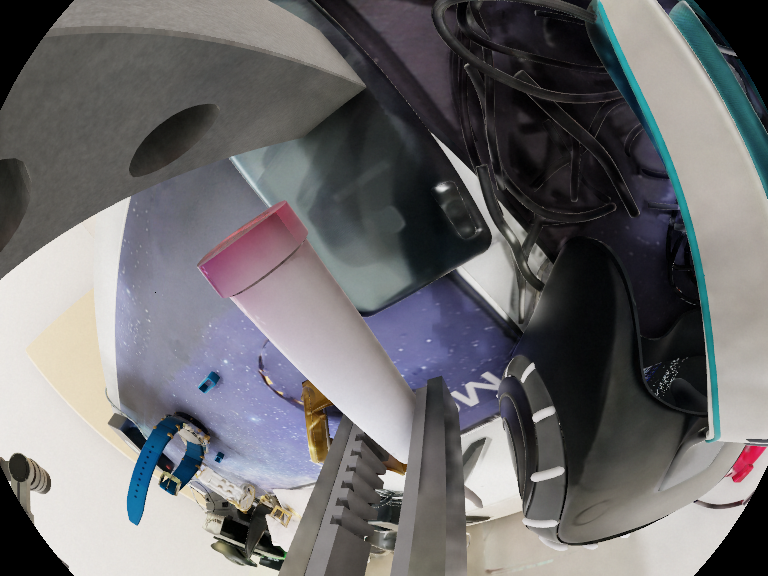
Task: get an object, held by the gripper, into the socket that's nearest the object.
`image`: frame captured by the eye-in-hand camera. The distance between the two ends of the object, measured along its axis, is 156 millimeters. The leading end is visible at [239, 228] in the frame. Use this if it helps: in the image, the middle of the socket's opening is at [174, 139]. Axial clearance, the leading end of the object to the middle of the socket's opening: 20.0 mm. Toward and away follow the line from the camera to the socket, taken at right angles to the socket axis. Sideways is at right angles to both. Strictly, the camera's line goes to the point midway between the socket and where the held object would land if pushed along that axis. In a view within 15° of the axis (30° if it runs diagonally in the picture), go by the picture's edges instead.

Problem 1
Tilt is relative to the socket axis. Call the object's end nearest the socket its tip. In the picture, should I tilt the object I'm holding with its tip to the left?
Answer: Yes
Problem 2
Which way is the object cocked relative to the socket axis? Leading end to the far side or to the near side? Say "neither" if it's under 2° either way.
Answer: near side
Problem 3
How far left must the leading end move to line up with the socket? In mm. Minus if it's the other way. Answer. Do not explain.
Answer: -0.3
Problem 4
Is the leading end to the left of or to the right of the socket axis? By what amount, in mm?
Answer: 0.3 mm left
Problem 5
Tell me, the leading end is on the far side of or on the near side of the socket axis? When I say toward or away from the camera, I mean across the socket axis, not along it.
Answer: near side
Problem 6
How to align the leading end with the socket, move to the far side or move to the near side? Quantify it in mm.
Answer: 2.7 mm to the far side
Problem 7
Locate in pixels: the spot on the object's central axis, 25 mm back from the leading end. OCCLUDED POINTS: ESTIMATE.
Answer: [327, 344]
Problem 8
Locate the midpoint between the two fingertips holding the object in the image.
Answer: [402, 407]
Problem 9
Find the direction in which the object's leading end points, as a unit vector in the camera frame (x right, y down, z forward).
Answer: [-0.46, -0.76, -0.46]
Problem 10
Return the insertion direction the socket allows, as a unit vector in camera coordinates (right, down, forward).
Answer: [-0.57, -0.73, -0.37]
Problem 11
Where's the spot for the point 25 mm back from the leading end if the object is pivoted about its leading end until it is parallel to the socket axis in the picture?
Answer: [340, 343]
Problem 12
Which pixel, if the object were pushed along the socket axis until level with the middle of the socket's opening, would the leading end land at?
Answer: [169, 135]
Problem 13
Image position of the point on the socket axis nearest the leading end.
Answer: [241, 228]
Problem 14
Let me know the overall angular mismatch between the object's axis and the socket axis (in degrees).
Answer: 8
